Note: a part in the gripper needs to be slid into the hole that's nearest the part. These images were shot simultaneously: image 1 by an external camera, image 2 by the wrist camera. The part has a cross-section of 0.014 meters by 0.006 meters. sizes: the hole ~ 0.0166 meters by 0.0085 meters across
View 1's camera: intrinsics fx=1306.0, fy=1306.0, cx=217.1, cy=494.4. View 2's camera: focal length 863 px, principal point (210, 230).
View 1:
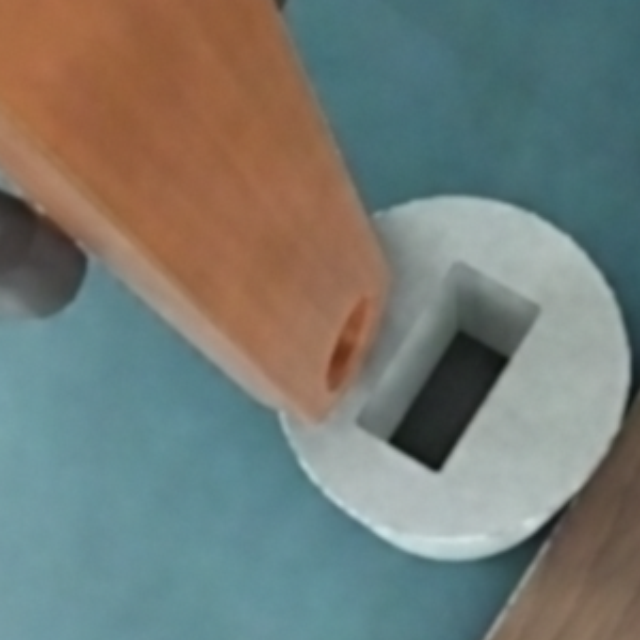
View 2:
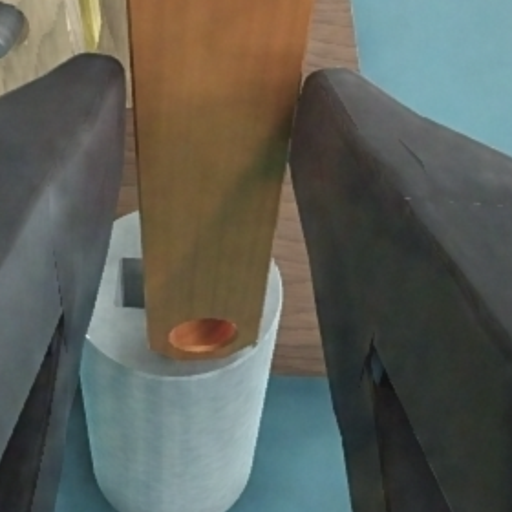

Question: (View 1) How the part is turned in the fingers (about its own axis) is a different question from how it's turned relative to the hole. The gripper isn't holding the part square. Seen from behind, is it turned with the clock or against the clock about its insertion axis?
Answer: It's turned against the clock.
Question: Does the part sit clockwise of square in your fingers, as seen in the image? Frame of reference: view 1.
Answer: No
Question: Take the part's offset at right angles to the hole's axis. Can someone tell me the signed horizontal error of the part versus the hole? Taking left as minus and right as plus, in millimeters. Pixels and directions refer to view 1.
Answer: -9.7 mm
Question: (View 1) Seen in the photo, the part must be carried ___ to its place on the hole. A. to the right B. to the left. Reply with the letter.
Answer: A
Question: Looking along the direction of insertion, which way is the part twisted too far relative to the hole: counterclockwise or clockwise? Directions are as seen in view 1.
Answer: counterclockwise
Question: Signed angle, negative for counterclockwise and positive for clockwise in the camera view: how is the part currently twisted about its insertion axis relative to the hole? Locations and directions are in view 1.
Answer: -7°
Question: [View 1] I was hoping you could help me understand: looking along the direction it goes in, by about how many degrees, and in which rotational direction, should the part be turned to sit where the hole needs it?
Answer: 7° clockwise
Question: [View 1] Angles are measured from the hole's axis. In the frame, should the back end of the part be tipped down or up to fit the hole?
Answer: down
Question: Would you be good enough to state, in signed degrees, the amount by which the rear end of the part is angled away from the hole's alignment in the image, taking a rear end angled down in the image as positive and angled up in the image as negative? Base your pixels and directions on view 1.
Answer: -3°
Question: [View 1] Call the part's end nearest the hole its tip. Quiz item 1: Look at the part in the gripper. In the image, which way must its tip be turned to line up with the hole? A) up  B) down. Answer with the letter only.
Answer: A
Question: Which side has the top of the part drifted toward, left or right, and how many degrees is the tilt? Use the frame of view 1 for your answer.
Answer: Left, 4°
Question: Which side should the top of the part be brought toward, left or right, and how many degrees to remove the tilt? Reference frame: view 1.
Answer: Right, 4°
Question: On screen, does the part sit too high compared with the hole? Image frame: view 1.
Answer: Yes
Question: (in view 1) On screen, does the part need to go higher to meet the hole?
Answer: No
